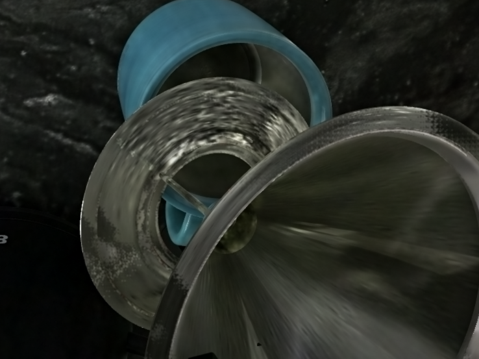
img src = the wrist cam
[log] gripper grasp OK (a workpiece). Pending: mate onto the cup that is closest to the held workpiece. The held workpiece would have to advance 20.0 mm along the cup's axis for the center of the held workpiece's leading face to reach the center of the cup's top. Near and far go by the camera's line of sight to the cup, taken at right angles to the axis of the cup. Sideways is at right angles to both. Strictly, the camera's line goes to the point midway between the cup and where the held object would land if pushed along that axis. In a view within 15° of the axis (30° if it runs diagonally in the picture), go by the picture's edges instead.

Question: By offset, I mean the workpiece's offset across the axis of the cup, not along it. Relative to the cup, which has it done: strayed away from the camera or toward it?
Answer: away

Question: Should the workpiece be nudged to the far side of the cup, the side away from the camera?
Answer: No

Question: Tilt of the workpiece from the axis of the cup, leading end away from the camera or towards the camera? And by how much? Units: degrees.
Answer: Away, 0.7°

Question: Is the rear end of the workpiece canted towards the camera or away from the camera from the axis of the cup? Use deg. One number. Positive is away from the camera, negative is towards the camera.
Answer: -0.7

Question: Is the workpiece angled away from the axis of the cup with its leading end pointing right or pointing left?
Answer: Left

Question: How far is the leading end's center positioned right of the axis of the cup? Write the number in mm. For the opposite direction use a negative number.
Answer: -22.7

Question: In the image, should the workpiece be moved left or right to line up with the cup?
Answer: Right

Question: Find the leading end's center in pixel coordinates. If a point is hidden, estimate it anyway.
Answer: (211, 208)

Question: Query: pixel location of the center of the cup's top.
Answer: (236, 131)

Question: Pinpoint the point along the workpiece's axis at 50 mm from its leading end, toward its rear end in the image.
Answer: (288, 268)

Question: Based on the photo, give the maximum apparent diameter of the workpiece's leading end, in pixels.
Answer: 269 px

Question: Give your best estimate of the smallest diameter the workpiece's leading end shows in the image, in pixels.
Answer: 224 px

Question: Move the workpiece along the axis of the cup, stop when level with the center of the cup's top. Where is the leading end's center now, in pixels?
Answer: (200, 183)

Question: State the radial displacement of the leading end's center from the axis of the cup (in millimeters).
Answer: 26.1 mm
